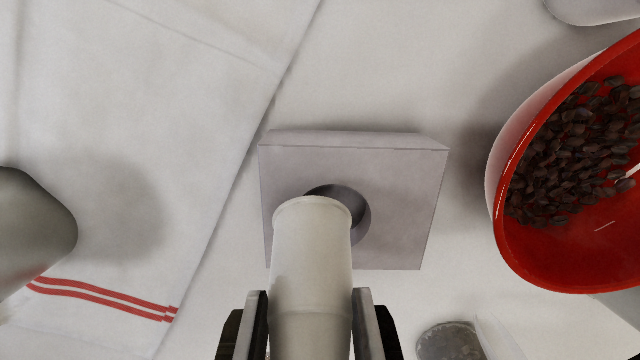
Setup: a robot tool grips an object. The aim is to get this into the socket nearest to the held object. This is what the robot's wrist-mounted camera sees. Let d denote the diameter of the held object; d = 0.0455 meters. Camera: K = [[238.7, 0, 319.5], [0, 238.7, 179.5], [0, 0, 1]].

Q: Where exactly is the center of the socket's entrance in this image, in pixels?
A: (331, 220)
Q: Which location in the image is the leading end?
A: (312, 220)
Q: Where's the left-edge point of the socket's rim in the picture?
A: (291, 222)
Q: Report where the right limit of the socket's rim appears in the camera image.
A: (371, 218)
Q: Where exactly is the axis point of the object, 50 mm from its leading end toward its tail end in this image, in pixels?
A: (312, 317)
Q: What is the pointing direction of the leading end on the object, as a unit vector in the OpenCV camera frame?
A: [-0.03, -0.71, 0.70]
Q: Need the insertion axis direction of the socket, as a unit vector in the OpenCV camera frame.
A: [-0.02, -0.39, 0.92]
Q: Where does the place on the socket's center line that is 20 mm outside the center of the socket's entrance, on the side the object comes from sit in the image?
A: (333, 240)
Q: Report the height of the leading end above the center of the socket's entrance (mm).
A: 9.0 mm
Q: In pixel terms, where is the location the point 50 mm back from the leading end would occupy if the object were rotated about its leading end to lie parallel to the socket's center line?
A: (310, 292)
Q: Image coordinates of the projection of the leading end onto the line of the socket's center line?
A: (332, 228)
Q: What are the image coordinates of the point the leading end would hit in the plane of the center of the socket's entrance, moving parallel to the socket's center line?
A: (312, 212)
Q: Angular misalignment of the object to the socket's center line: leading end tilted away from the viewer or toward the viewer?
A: Toward
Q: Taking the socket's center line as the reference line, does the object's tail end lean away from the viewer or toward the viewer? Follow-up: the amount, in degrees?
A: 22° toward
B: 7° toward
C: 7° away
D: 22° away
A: D
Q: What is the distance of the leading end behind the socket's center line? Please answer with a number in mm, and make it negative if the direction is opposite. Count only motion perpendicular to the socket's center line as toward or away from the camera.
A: -6.1
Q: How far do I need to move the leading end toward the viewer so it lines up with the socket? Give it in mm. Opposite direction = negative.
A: -6.1
